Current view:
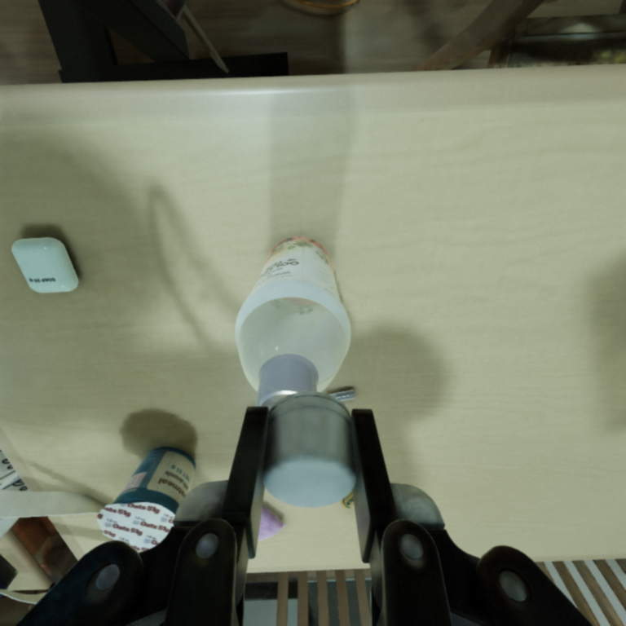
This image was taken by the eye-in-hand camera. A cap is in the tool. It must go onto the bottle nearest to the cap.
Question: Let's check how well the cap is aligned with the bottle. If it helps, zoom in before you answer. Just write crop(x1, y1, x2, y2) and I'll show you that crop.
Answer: crop(190, 360, 360, 530)
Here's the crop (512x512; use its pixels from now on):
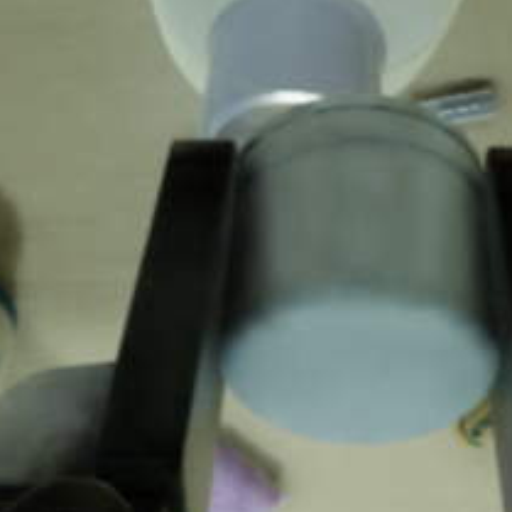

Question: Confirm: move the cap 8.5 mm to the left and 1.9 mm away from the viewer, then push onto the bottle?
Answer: No. Swing the cap's rear end 6° toward the viewer, pivoting on its leading end. Then make that move, and push it straight on.

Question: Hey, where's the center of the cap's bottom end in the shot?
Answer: x=356, y=179

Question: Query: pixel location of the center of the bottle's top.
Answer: x=290, y=168

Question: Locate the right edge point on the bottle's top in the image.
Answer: x=387, y=170

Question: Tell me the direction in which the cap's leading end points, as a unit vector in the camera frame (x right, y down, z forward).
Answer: [0.00, -0.52, 0.85]

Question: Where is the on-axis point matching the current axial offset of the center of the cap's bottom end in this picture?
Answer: x=288, y=189

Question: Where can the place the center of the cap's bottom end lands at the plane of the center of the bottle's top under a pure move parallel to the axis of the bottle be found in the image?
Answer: x=356, y=158
